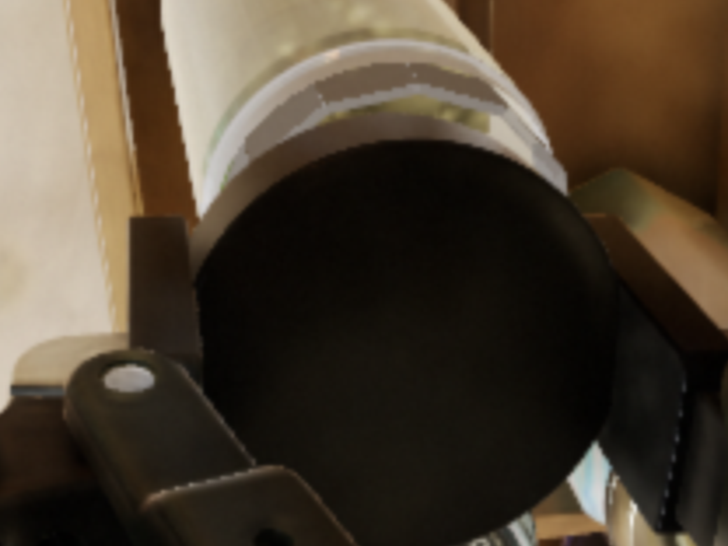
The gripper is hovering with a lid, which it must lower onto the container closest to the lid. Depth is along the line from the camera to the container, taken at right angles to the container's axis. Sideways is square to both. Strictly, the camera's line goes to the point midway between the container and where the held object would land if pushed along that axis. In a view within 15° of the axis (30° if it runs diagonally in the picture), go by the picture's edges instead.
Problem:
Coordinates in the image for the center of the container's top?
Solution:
[398, 249]

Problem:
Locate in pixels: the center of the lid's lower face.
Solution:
[379, 315]

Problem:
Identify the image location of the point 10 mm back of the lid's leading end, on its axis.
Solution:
[398, 349]

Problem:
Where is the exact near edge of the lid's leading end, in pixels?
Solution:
[297, 131]

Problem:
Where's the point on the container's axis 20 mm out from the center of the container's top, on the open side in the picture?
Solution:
[438, 337]

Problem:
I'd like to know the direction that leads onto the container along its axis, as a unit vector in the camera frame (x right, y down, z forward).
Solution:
[-0.04, -0.38, 0.93]

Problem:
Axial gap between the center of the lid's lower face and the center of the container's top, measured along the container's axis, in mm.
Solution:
7.5 mm

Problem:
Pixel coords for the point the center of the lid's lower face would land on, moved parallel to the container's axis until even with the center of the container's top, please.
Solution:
[366, 283]

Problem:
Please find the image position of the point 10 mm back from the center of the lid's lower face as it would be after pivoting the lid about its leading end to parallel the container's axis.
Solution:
[397, 362]

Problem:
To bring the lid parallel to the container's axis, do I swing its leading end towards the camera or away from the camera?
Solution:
Towards

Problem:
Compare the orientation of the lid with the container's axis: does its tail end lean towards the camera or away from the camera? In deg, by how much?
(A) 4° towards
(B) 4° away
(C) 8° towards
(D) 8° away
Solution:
C

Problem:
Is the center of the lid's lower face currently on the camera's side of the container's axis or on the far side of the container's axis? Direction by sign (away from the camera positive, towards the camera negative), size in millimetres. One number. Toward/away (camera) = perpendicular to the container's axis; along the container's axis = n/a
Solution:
+2.9
